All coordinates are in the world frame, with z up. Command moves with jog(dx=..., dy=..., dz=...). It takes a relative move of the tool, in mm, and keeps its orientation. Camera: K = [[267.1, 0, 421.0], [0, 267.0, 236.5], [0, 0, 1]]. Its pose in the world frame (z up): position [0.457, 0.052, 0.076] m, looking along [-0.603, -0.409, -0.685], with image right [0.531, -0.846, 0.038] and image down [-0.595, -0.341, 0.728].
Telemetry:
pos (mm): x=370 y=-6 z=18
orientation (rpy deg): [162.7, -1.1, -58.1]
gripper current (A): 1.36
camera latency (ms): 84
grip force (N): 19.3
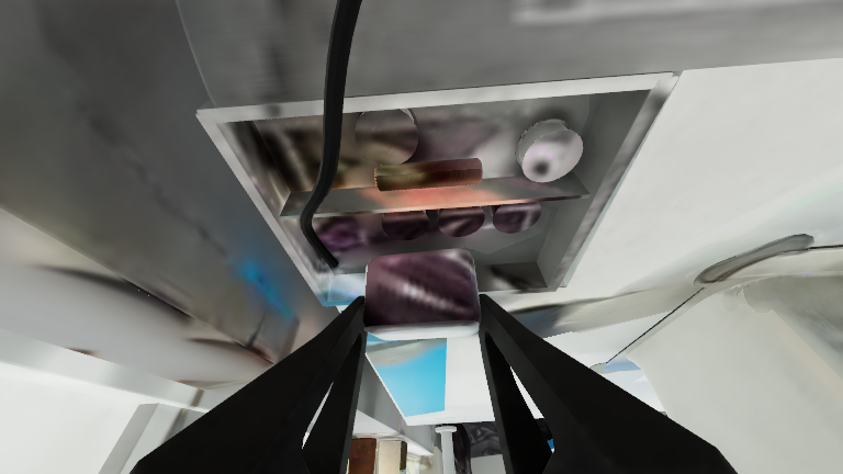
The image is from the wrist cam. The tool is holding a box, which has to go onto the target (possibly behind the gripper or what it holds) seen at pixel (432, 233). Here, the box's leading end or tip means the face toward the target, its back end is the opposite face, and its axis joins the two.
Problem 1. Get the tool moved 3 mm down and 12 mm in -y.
jog(dx=0, dy=-12, dz=-3)
